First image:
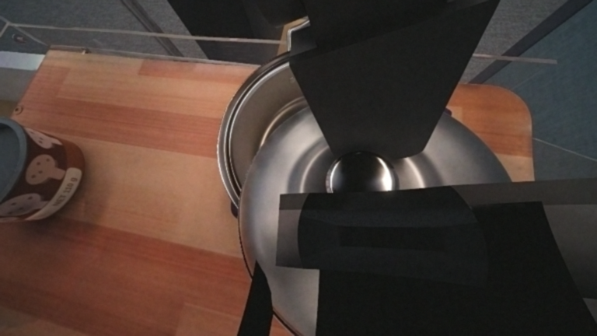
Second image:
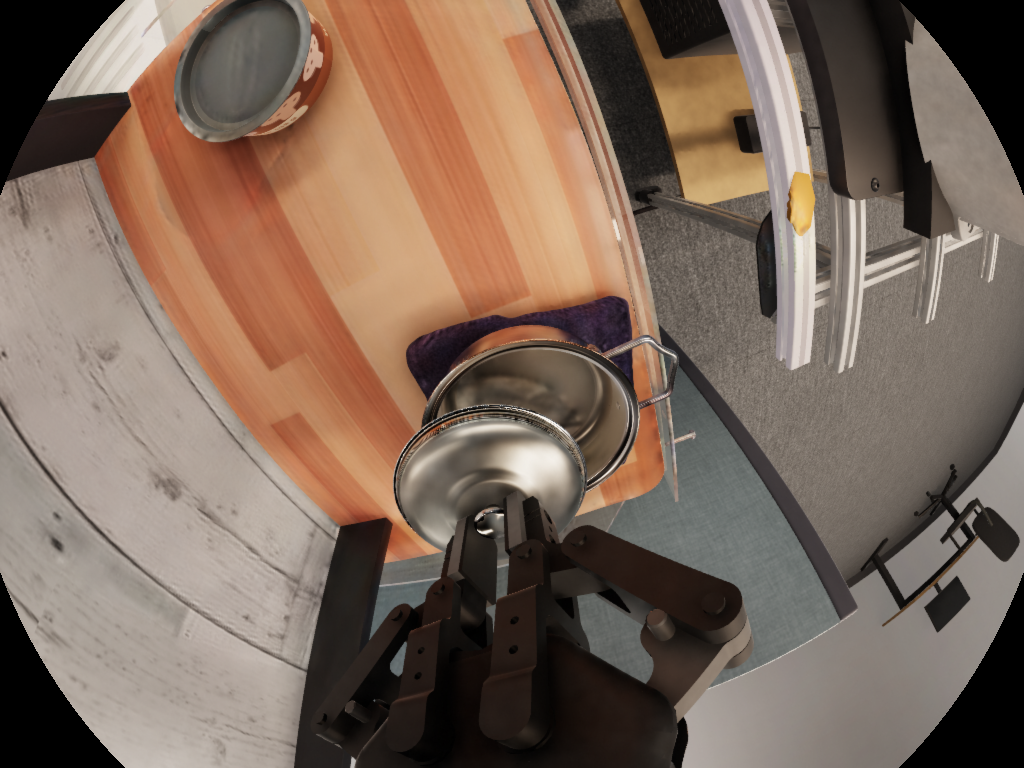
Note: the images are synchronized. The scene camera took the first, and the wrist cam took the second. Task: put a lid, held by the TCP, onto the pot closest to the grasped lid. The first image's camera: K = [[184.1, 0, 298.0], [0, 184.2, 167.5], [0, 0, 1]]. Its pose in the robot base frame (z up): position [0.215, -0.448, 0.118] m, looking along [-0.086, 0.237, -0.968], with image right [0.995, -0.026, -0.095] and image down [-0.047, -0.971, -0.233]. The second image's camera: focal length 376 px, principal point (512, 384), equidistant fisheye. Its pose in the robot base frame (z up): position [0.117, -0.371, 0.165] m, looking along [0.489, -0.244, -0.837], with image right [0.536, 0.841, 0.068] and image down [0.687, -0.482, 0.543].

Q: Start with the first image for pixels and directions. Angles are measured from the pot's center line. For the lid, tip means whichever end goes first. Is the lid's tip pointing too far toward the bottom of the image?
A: Yes
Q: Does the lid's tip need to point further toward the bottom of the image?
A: No
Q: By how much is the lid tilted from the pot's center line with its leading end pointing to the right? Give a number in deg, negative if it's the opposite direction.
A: 8.1
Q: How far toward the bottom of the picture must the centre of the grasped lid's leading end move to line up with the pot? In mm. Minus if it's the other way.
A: -29
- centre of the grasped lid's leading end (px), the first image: (356, 199)
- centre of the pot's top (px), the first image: (323, 136)
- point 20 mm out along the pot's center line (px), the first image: (325, 113)
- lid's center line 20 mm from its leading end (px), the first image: (360, 184)
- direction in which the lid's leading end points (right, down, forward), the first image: [0.23, 0.35, 0.91]
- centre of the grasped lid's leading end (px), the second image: (491, 492)
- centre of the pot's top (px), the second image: (532, 437)
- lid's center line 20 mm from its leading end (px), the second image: (494, 521)
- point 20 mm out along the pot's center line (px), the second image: (538, 469)
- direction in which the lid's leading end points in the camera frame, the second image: [-0.10, -0.37, 0.92]
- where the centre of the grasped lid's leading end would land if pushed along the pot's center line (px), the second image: (490, 475)
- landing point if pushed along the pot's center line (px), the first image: (350, 201)
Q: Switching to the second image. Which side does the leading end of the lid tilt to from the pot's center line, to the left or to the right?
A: left
